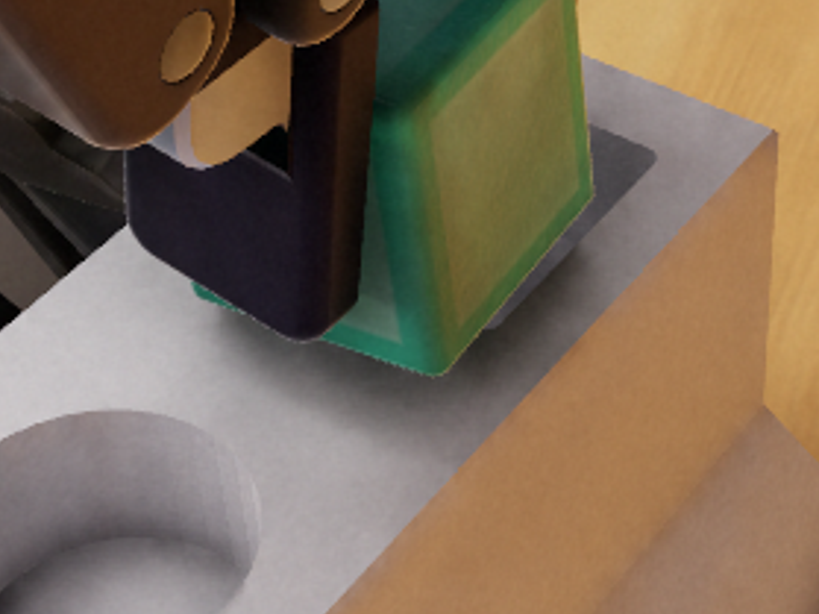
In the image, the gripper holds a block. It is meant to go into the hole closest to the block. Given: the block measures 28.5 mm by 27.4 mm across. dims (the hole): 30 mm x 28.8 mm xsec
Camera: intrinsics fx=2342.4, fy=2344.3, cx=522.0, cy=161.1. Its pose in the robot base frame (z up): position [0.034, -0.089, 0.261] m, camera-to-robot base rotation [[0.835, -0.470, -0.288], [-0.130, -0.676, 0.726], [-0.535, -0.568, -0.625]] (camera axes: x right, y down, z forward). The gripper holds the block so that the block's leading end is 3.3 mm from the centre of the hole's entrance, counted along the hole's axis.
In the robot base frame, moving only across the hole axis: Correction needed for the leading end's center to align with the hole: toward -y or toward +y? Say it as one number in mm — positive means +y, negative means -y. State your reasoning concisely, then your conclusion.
Move to the right ≈ 6.0 mm, along [0.85, -0.05, -0.52]
Move further from the camera ≈ 11.8 mm, along [0.02, 1.00, -0.07]
y: 6.0 × -0.05 + 11.8 × 1.0 = 11.5 mm
=> 11.5

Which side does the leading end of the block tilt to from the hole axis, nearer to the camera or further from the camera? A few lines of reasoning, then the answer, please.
Leading end at (397, 247)
10 mm back along its center line: (383, 161)
If it were straight, that would be at (390, 165)
The difference has a component of 4.2 px further from the camera
At about 7.22 px/mm, that's 4.2 / 7.22 = 0.6 mm
Its tail end leans asin(0.6 / 10) = 3° that way, so its leading end points nearer to the camera
=> Nearer

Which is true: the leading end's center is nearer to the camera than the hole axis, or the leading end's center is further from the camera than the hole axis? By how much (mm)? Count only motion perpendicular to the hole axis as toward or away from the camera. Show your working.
Leading end at (397, 247), hole at (456, 186)
Gap along the axis ≈ 3.3 mm
Pushed straight in, it lands at (399, 273)
Its miss has a component of 83.0 px nearer to the camera
Scale that way ≈ 7.03 px/mm
Offset = 83.0 / 7.03 = 11.8 mm
=> 11.8 mm nearer

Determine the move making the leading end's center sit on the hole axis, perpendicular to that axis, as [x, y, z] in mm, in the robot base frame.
[5.3, 11.5, -3.9]

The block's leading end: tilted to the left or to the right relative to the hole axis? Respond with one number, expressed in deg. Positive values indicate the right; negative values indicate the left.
3

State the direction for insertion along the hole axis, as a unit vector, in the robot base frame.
[-0.52, -0.05, -0.85]

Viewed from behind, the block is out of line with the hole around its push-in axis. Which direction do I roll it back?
Clockwise

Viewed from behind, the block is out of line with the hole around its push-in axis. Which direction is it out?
Counterclockwise

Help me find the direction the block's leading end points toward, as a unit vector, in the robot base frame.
[-0.47, -0.11, -0.88]

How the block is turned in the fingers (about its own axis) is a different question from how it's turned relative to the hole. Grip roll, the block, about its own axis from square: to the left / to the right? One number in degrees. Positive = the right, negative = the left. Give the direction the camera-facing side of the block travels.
5
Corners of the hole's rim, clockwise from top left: (243, 219), (427, 57), (664, 154), (489, 335)
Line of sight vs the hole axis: 49°
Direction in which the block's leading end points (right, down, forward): [0.09, 0.79, 0.60]
